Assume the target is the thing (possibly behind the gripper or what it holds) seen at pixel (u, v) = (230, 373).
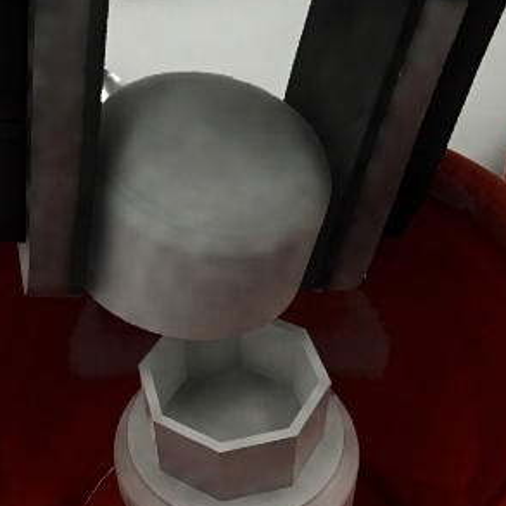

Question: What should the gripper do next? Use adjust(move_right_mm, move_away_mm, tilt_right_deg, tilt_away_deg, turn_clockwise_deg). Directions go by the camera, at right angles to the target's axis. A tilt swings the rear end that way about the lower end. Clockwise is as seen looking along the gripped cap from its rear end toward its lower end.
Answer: adjust(5.5, -8.3, -15, 6, 0)
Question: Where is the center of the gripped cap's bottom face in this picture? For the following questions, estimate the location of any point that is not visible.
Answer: (182, 240)
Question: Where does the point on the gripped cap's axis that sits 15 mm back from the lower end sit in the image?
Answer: (210, 149)
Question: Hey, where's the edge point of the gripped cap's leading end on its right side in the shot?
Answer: (302, 255)
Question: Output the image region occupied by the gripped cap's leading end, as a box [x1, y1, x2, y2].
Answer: [60, 156, 303, 340]
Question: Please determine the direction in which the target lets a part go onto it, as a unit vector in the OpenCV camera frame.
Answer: [0.13, 0.66, 0.74]
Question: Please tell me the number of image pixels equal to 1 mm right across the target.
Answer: 7.3
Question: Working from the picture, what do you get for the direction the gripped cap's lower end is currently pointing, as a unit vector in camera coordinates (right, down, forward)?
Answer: [-0.14, 0.57, 0.81]
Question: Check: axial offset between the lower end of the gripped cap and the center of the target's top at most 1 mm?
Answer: no
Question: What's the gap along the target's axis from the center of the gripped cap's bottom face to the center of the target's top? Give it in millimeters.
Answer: 17.5 mm
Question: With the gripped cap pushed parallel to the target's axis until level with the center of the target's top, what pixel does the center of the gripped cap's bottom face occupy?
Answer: (189, 331)
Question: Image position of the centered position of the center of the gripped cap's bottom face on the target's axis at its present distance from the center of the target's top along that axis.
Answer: (228, 281)
